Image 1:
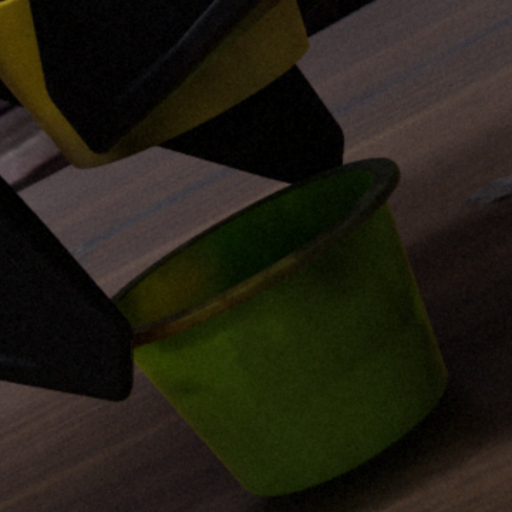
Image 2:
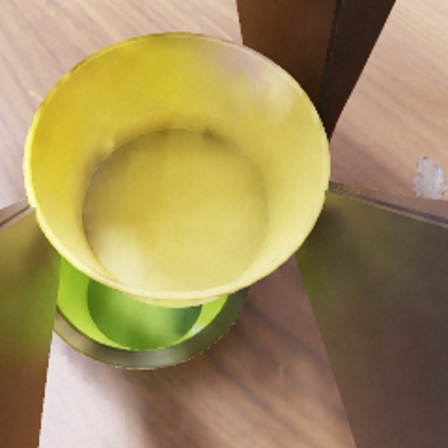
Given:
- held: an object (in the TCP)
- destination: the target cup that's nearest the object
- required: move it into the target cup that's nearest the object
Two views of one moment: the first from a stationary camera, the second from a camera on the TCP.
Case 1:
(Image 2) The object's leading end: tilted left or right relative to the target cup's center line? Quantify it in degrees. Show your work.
Leading end at [175, 210]
20 mm back along its center line: [176, 168]
If it were straight, that would be at [177, 163]
The difference has a component of 1.4 px left
At about 5.57 px/mm, that's 1.4 / 5.57 = 0.3 mm
Its back end leans asin(0.3 / 20) = 1° that way, so its leading end points right
Answer: 1° right

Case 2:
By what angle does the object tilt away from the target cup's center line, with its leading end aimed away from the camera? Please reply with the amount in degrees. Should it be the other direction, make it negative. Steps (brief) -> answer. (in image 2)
Leading end at [175, 210]
20 mm back along its center line: [176, 168]
If it were straight, that would be at [177, 163]
The difference has a component of 4.8 px closer to the camera
At about 4.77 px/mm, that's 4.8 / 4.77 = 1.0 mm
Its back end leans asin(1.0 / 20) = 3° that way, so its leading end points farther from the camera
Answer: 3

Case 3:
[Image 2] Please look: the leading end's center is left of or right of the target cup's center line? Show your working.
Leading end at [175, 210], target cup at [140, 258]
Gap along the axis ≈ 22.3 mm
Pushed straight in, it lands at [174, 248]
Its miss has a component of 34.4 px right
Scale that way ≈ 4.03 px/mm
Offset = 34.4 / 4.03 = 8.5 mm
Answer: Right

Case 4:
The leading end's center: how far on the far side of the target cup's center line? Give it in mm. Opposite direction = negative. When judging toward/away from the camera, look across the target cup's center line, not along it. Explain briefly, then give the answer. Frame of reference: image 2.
Image 2: leading end at [175, 210], target cup at [140, 258]
Image 1: leading end at [192, 104], target cup at [239, 245]
Let g be the gap along the axis, d the offset away from image 2's camera, and s the offset to the right in image 2
s ≈ 8.6 mm
In image 2 it looks 9.2 mm out along the axis: 0.35 g + 0.93 d - 0.09 s = 9.2
In image 1 it looks 23.3 mm out along the axis: 0.98 g + 0.14 d + 0.13 s = 23.3
Solving: g = 22.3 mm, d = 2.3 mm
Answer: 2.3
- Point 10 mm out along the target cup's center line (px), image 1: [208, 191]
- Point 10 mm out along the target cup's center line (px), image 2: [138, 243]
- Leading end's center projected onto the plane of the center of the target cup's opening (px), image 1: [260, 223]

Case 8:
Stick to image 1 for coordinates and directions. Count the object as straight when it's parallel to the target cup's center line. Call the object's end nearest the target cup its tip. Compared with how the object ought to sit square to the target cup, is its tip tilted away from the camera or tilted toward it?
Away from the camera
